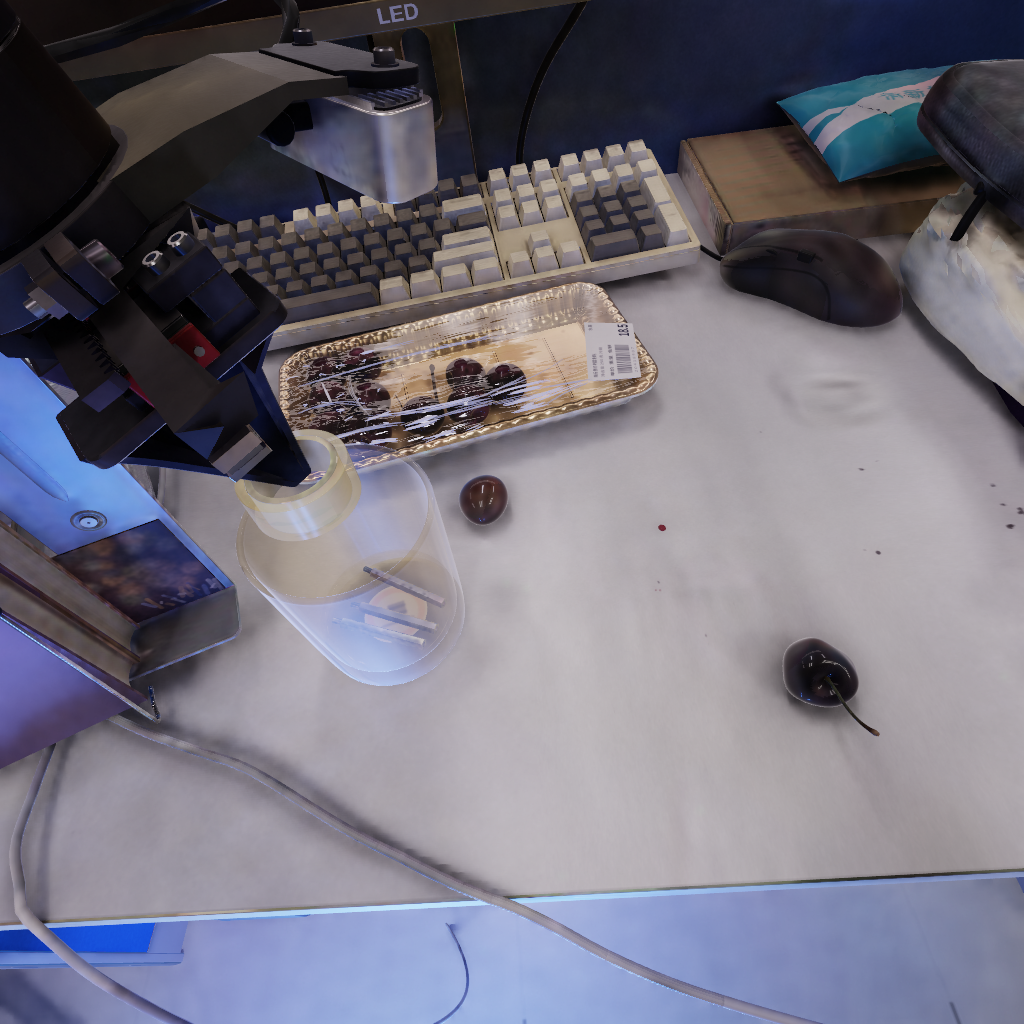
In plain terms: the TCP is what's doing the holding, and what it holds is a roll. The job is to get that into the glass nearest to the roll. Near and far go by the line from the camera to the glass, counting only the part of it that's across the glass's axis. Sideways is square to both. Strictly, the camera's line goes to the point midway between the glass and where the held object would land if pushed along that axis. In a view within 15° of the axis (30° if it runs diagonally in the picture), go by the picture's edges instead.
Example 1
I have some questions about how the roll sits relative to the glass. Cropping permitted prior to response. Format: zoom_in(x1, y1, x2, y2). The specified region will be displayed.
zoom_in(70, 310, 490, 730)
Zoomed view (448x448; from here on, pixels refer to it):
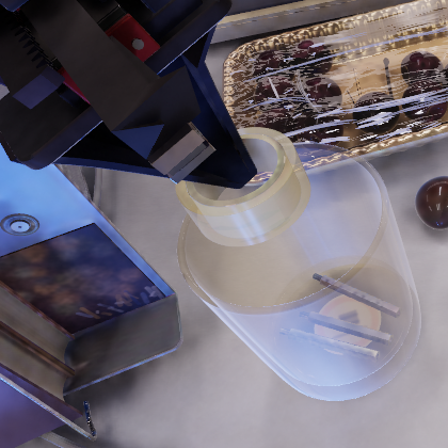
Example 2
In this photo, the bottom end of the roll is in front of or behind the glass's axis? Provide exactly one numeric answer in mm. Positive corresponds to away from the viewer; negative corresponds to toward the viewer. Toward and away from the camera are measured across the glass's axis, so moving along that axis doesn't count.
+6
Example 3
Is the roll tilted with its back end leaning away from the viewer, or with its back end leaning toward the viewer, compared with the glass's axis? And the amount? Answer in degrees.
Away, 0.5°
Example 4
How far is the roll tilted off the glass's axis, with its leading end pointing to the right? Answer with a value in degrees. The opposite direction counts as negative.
-1.2
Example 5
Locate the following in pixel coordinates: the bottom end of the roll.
(254, 201)
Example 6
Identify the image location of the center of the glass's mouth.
(283, 218)
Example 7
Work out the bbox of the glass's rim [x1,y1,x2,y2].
[184, 146, 381, 305]
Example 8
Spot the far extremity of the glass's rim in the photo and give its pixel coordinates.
(248, 160)
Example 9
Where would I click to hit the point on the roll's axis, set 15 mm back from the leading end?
(238, 172)
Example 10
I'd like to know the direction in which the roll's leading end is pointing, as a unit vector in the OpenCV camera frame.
[0.09, 0.63, 0.77]
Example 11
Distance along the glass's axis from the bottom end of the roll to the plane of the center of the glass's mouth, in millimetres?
9 mm
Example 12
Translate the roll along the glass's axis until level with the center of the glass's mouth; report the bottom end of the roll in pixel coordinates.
(263, 215)
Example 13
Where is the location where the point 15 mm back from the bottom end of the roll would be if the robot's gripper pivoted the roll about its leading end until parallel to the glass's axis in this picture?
(237, 173)
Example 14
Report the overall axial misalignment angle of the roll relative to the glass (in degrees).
1.3°
